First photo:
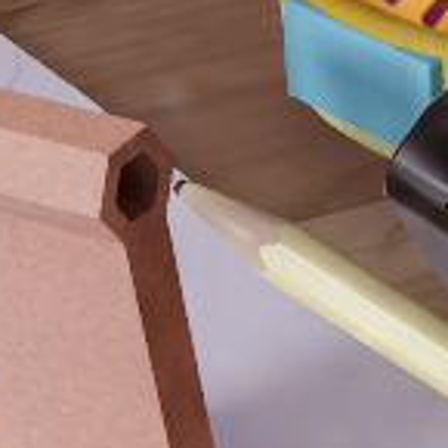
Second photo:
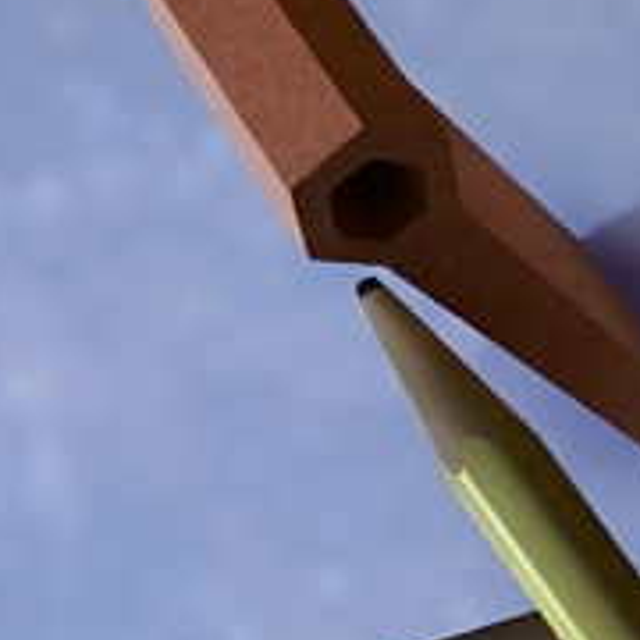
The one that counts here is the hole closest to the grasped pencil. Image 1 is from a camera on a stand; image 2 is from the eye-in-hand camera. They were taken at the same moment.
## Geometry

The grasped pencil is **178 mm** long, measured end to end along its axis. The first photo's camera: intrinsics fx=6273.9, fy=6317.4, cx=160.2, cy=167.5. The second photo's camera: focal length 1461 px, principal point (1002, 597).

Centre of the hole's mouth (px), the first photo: (137, 186)
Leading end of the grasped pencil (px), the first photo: (175, 183)
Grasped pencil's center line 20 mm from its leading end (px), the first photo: (305, 266)
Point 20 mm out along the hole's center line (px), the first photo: (268, 220)
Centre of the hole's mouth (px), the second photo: (380, 201)
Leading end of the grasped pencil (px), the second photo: (362, 279)
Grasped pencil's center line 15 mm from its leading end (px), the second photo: (478, 438)
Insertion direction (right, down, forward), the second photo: [-0.59, -0.73, 0.35]
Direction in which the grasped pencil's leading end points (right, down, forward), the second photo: [-0.59, -0.80, 0.03]
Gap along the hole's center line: 9.5 mm
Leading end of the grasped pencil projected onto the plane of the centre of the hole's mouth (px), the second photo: (309, 199)
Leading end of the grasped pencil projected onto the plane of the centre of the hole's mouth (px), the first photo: (113, 168)
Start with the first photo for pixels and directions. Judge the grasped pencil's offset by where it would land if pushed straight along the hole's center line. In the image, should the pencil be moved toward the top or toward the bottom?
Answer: Bottom
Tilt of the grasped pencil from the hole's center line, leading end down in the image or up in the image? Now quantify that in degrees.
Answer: 16° up
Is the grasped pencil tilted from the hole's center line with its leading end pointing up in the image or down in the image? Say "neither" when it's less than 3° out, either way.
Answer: Up
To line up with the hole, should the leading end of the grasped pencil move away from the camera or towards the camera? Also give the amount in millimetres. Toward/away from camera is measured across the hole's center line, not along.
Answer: 5.5 mm away
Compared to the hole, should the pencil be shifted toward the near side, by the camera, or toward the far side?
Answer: Toward the far side, 5.5 mm.
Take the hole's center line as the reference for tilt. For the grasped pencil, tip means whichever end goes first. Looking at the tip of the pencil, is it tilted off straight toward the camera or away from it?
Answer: Toward
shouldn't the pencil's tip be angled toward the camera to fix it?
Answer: no
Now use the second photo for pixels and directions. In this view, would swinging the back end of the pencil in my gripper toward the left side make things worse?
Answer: No
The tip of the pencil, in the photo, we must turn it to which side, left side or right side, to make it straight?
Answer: right
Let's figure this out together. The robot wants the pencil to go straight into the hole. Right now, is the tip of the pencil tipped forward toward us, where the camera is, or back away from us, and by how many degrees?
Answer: Forward toward us, 19 degrees.
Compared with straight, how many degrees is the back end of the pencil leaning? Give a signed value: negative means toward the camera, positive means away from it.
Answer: +19°
